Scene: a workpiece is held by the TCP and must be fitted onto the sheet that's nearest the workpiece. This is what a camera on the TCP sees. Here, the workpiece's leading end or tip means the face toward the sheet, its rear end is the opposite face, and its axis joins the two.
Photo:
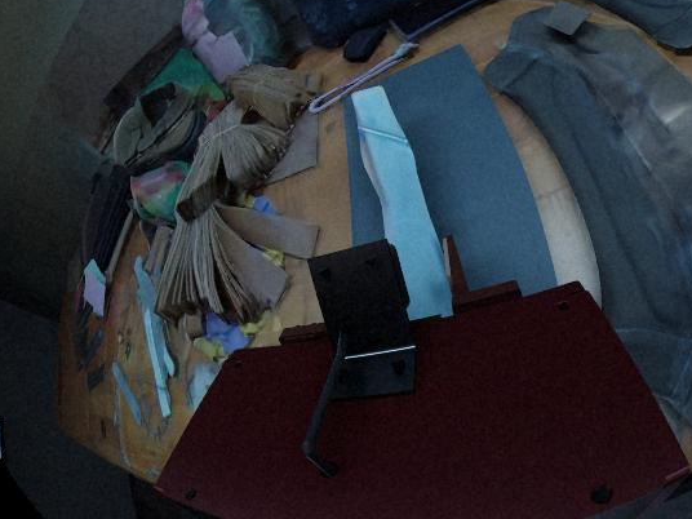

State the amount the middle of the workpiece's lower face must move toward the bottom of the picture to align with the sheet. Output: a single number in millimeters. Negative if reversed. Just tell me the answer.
-6.8
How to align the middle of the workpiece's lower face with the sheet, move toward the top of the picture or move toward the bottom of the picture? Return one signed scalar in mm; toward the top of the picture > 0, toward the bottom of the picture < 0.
6.8
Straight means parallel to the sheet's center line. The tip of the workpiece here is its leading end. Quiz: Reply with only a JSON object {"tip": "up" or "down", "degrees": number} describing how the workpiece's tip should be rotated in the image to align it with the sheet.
{"tip": "down", "degrees": 10}
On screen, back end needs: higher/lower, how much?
Higher, 10°
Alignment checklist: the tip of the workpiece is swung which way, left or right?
left
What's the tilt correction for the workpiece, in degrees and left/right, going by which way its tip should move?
10° right
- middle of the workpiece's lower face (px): (408, 241)
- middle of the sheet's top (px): (430, 244)
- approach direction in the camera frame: [0.42, 0.42, 0.81]
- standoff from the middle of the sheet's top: 25.2 mm
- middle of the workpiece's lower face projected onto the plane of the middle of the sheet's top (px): (424, 254)
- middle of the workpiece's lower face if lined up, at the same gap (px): (415, 230)
